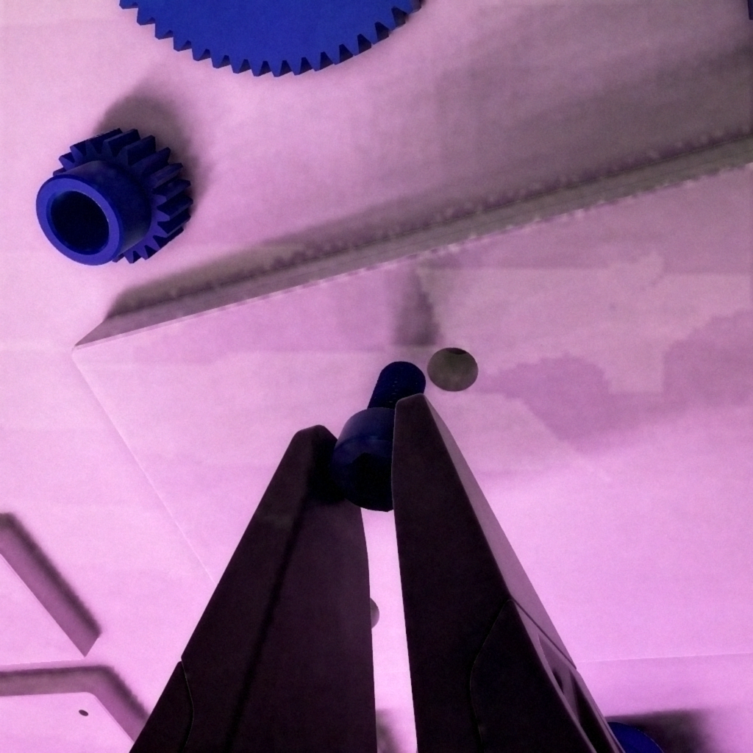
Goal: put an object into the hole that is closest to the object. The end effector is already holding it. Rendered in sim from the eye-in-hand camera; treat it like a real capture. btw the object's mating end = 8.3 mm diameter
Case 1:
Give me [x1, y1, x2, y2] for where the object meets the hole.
[300, 320, 500, 520]
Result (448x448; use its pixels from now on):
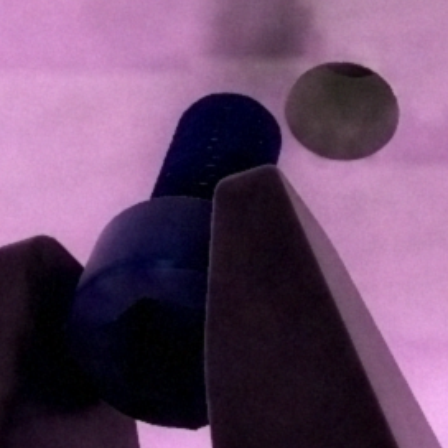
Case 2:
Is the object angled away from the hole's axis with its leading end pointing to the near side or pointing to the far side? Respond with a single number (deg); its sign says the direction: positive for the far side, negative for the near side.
4.2
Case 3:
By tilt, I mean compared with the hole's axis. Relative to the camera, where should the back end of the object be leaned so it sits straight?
Away from the camera
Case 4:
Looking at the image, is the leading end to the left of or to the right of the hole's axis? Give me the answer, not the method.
left
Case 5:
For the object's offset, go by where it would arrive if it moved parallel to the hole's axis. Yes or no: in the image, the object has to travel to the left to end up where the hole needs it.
No
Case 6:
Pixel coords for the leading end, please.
(229, 136)
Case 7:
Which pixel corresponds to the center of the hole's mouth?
(341, 112)
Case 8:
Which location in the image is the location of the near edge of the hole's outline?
(353, 64)
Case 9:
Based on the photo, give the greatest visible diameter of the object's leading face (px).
106 px
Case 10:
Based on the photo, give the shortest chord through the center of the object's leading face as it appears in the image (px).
92 px
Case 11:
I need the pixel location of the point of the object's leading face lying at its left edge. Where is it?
(178, 124)
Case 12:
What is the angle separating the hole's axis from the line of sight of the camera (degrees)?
30.8 degrees
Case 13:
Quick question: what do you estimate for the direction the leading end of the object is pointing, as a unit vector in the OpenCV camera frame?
[0.19, -0.45, 0.87]
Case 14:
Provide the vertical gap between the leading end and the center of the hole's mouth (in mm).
5.3 mm
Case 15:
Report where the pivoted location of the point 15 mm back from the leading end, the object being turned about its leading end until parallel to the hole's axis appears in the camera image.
(197, 248)
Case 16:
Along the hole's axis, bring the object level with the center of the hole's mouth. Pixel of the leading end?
(239, 102)
